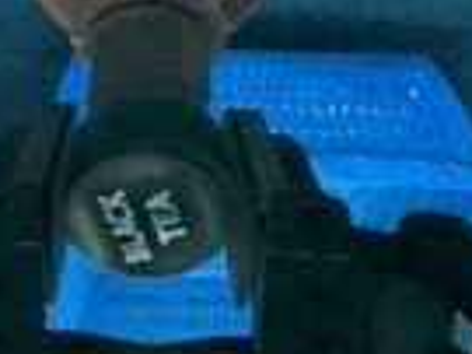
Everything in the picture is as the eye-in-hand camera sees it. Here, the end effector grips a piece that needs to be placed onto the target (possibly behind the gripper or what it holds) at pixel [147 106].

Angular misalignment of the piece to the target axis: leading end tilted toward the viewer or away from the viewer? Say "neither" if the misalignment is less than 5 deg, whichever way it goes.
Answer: Away

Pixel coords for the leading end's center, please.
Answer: [149, 163]

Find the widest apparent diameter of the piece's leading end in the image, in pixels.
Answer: 165

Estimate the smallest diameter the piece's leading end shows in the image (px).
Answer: 134

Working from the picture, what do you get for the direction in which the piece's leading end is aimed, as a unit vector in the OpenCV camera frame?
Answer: [0.03, -0.53, 0.85]

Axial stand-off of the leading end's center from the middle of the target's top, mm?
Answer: 12.9 mm

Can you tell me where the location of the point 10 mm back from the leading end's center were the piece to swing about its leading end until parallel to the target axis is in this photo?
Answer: [148, 211]

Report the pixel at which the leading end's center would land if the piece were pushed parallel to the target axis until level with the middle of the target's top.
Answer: [150, 107]
